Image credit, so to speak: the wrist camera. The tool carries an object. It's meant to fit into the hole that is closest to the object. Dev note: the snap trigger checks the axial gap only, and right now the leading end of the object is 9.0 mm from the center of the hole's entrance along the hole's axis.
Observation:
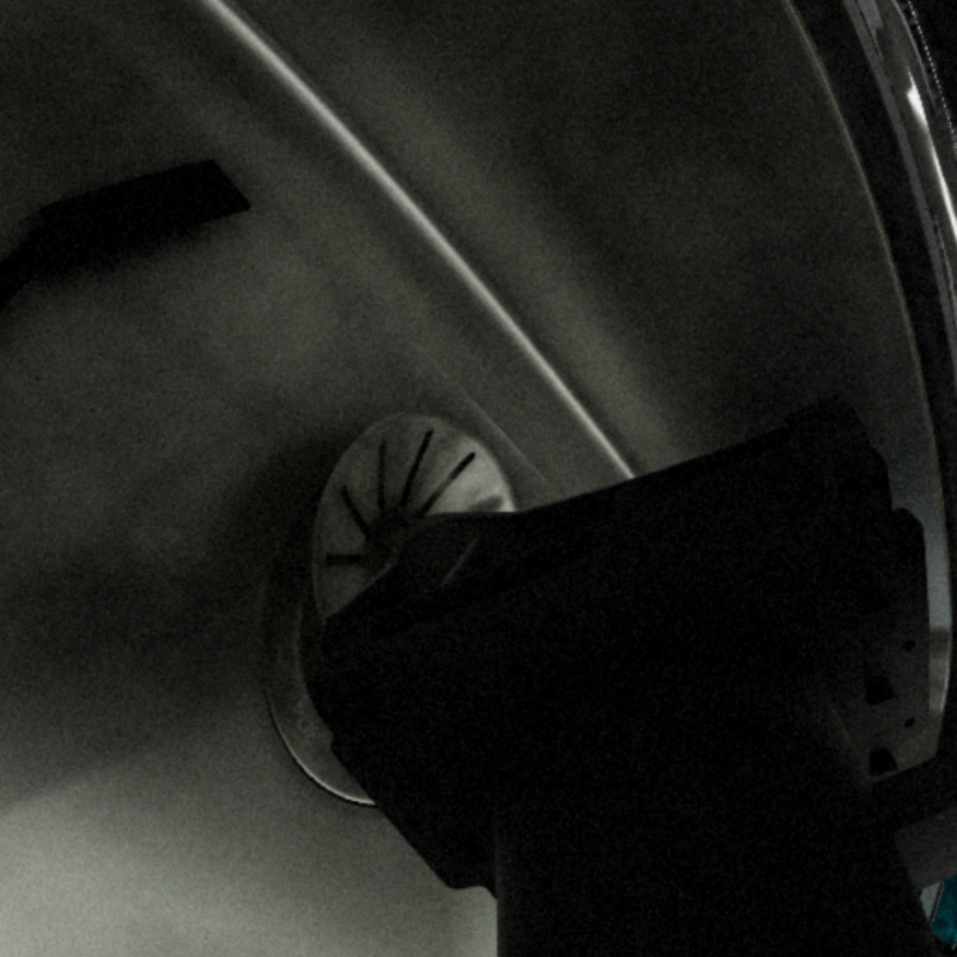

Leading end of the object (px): (396, 556)
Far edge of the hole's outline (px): (530, 639)
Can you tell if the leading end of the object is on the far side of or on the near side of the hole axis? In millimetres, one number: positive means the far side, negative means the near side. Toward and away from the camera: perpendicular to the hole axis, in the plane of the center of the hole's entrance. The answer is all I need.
-21
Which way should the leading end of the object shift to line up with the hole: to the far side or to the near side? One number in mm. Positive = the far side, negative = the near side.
21
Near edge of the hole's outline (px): (257, 620)
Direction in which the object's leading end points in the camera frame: [-0.65, -0.08, 0.76]
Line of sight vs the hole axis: 45°
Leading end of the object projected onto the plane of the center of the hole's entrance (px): (376, 555)
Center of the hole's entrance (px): (417, 632)
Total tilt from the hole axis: 1°
